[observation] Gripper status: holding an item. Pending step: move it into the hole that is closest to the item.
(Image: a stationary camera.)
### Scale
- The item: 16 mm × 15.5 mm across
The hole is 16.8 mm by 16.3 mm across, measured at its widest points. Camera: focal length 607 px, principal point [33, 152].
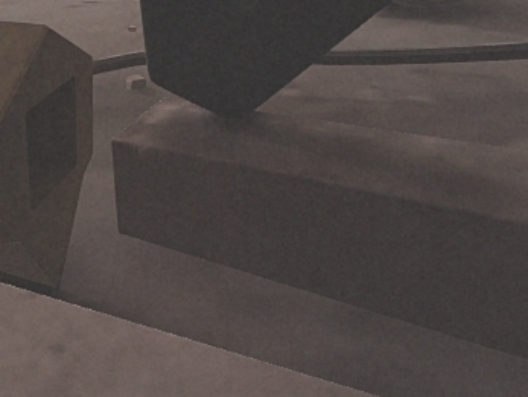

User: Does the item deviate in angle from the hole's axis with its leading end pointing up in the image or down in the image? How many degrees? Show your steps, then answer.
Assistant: Leading end at [139, 163]
30 mm back along its center line: [360, 212]
If it were straight, that would be at [364, 204]
The difference has a component of 8.8 px down in the image
At about 8.06 px/mm, that's 8.8 / 8.06 = 1.1 mm
Its tail end leans asin(1.1 / 30) = 2° that way, so its leading end points up in the image
=> up, 2°
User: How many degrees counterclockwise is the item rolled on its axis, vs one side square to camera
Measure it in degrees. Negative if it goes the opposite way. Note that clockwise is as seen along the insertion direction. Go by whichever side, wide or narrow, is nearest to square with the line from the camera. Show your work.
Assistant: Across its leading end, its midline runs from [137, 115] to [142, 207]
Square to the camera, that would run from [151, 112] to [128, 213]
So it's rolled about 32° counterclockwise
=> 32
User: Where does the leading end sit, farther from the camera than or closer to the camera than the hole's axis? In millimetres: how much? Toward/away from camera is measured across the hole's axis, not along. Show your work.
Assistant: Leading end at [139, 163], hole at [53, 141]
Gap along the axis ≈ 13.2 mm
Pushed straight in, it lands at [60, 148]
Its miss has a component of 7.8 px farther from the camera
Scale that way ≈ 2.59 px/mm
Offset = 7.8 / 2.59 = 3.0 mm
=> farther, 3.0 mm
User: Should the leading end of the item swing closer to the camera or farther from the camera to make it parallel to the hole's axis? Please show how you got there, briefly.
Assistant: If it were straight, the item would be seen about 74° from end-on
It's seen about 63° from end-on
Its tail end leans 74 - 63 = 11° closer to the camera, so its leading end points farther from the camera
=> closer
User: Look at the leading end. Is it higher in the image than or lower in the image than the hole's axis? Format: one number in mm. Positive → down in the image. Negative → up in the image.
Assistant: 0.9
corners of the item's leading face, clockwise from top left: [107, 138], [163, 96], [166, 184], [115, 233]
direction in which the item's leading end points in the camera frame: [-0.78, -0.19, 0.60]
